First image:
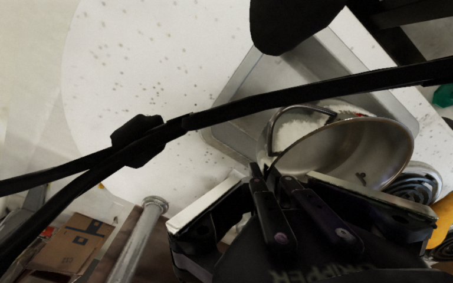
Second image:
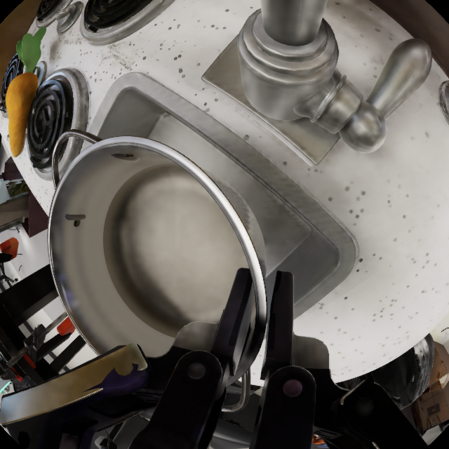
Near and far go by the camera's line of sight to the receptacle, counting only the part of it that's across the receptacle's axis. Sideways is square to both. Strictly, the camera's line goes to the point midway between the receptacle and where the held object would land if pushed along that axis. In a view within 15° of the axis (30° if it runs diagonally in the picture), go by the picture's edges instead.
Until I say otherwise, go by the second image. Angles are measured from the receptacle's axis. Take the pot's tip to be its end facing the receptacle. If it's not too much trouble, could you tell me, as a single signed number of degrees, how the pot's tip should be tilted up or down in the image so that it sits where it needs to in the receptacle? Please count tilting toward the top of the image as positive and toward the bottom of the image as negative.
+9°

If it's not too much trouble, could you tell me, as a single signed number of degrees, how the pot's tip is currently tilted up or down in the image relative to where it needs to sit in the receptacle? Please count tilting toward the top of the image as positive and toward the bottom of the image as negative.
-9°

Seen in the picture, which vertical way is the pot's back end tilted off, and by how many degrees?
Up, 9°

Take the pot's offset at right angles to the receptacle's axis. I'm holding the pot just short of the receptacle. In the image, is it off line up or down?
down

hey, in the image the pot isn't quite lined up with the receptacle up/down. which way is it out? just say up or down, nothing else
down

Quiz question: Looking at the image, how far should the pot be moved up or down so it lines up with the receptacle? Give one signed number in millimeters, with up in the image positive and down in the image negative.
+14 mm

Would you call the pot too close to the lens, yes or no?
Yes
